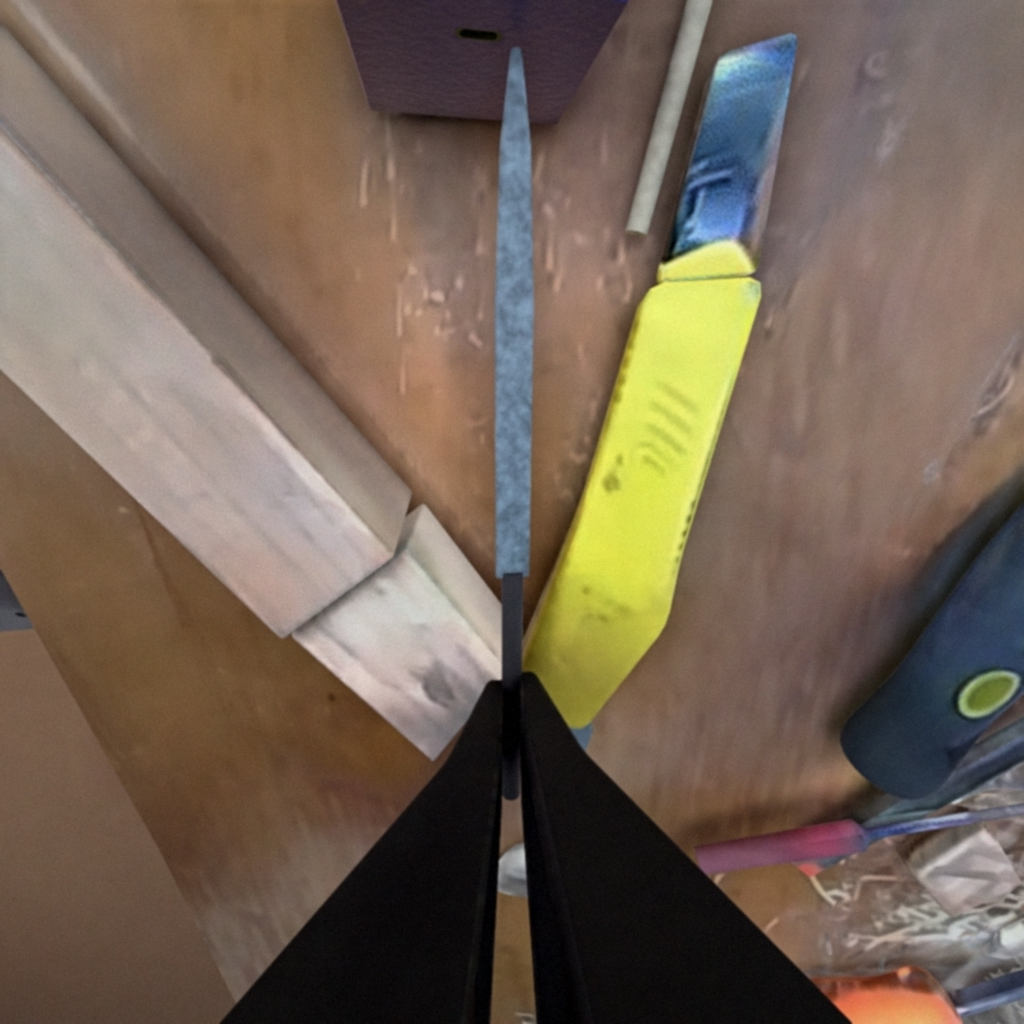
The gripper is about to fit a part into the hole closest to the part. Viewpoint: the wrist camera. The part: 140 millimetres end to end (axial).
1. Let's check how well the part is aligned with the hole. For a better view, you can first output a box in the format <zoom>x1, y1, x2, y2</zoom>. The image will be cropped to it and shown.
<zoom>340, 0, 670, 330</zoom>
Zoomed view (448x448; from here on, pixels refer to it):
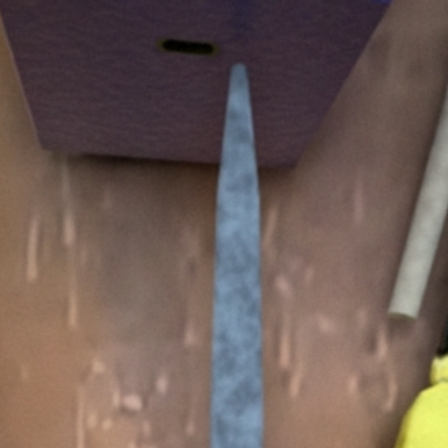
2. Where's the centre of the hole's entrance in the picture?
(188, 47)
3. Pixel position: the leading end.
(238, 68)
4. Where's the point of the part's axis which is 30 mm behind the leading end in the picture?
(237, 370)
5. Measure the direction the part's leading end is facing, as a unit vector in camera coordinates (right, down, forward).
[0.00, -0.96, -0.29]
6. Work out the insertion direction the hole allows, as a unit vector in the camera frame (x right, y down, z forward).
[0.02, -0.94, -0.35]
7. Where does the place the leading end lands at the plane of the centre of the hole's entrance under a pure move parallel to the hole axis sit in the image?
(239, 46)
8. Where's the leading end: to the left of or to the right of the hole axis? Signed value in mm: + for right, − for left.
+6
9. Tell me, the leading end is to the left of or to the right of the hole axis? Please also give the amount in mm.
Right, 6 mm
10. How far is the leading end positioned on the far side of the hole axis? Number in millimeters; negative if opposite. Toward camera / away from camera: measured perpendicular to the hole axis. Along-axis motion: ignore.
-1
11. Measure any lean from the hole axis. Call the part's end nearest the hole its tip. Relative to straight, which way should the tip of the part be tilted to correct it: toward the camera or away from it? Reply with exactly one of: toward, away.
toward
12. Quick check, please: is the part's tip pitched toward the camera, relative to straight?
No
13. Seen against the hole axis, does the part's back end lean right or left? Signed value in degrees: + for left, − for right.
-1
